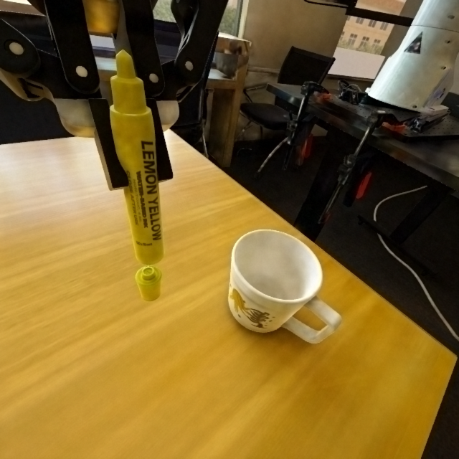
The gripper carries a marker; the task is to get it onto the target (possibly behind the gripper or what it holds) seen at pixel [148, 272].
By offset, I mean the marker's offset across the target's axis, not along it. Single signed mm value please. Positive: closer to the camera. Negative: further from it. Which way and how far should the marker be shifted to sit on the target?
-1.6
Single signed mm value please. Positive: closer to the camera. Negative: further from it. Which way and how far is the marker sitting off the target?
1.6
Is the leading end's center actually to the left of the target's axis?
No
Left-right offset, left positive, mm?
-2.9 mm
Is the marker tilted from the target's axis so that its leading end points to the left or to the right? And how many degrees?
Right, 1°
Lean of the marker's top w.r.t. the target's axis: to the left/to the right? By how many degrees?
Left, 1°
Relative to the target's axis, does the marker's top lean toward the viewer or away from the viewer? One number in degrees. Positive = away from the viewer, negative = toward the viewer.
0
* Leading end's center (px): (150, 255)
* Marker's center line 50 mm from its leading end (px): (142, 193)
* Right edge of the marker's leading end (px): (164, 252)
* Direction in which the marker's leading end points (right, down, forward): [-0.15, 0.72, 0.68]
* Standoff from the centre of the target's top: 21.1 mm
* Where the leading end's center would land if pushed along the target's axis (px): (152, 273)
